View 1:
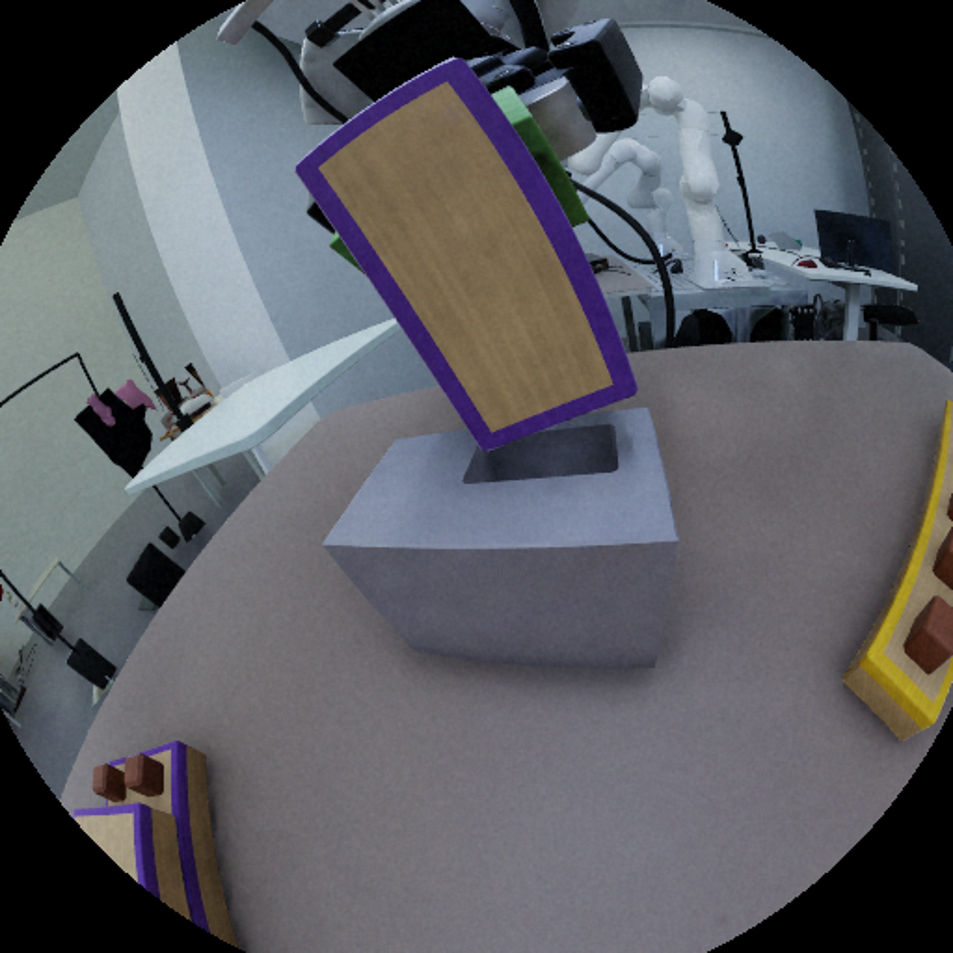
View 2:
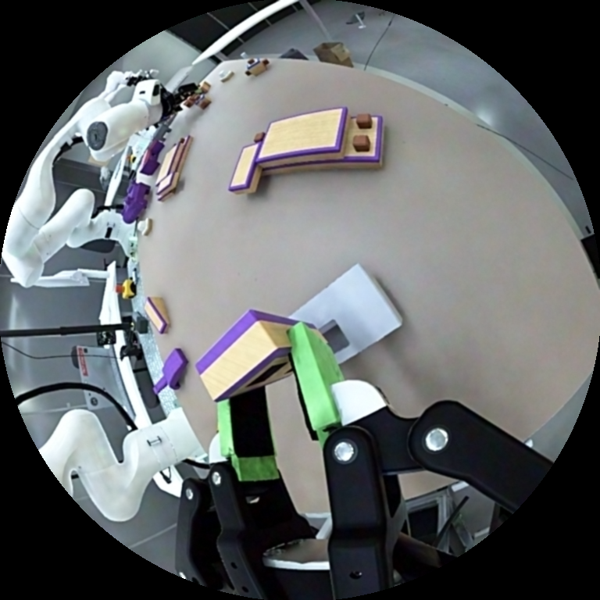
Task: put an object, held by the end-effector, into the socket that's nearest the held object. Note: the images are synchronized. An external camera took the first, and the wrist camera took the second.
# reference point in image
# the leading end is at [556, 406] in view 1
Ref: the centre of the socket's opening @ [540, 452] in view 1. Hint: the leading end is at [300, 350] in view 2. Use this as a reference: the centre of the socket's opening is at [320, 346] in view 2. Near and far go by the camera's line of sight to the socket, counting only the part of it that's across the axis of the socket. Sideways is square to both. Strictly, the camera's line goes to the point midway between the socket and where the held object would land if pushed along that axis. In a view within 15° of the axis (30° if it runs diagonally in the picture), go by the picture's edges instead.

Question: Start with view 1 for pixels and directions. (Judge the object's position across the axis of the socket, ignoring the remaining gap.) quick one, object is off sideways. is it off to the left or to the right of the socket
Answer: to the right

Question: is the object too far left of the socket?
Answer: no

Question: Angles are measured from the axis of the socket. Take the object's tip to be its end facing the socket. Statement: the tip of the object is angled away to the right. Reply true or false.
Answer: true

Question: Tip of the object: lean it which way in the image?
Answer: Left

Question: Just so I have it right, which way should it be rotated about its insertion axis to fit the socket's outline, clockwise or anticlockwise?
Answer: Clockwise

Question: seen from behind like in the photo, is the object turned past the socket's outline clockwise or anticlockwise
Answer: anticlockwise

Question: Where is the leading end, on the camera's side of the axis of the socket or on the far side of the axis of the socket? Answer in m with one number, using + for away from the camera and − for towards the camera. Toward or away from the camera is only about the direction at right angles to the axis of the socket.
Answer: -0.0042

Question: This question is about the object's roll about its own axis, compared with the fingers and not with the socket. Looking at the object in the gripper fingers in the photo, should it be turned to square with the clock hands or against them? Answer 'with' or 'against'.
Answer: with
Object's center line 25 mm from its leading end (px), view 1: [497, 292]
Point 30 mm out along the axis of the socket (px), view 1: [506, 324]
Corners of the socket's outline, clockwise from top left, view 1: [480, 438], [614, 423], [619, 471], [460, 484]
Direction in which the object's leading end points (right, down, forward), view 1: [0.49, 0.71, 0.51]
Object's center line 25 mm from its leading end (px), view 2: [282, 353]
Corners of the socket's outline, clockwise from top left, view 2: [292, 346], [333, 318], [350, 344], [307, 370]
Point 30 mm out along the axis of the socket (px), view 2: [296, 356]
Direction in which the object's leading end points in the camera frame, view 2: [0.34, 0.17, 0.92]
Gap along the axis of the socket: 0.0126 m
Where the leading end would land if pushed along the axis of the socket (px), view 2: [310, 346]
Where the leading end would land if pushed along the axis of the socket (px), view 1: [567, 457]

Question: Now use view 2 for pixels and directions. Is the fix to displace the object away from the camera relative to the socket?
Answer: No

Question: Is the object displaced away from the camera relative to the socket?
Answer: Yes

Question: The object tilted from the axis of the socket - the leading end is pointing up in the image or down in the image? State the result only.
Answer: Down
